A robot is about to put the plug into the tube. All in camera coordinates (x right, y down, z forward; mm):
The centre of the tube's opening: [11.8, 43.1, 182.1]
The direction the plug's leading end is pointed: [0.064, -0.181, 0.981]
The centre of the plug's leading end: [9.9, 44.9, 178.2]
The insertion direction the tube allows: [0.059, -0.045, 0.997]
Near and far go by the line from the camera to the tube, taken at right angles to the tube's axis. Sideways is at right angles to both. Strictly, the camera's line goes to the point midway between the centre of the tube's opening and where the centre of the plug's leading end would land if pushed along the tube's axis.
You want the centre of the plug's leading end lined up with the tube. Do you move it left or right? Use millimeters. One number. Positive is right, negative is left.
1.7
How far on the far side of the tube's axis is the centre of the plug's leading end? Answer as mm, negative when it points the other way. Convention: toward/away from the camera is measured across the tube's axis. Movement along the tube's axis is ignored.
1.6
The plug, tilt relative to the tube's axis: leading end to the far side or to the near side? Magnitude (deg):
8 degrees to the near side
